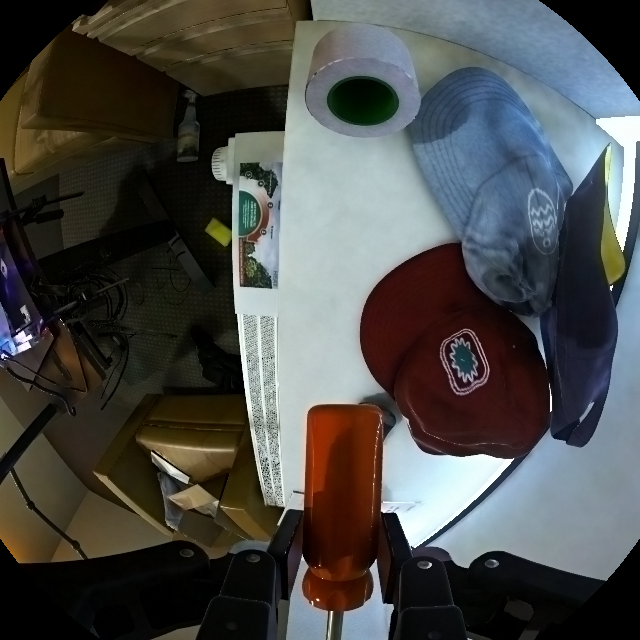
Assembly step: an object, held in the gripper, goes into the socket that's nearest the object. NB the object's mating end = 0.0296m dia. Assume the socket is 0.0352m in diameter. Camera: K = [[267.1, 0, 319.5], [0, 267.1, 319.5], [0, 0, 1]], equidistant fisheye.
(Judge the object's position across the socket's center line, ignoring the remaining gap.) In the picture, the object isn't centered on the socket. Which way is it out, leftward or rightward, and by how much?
Leftward, 1.9 mm
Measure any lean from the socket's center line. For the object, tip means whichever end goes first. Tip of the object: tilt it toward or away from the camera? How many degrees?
Toward, 17°
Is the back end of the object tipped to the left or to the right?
right
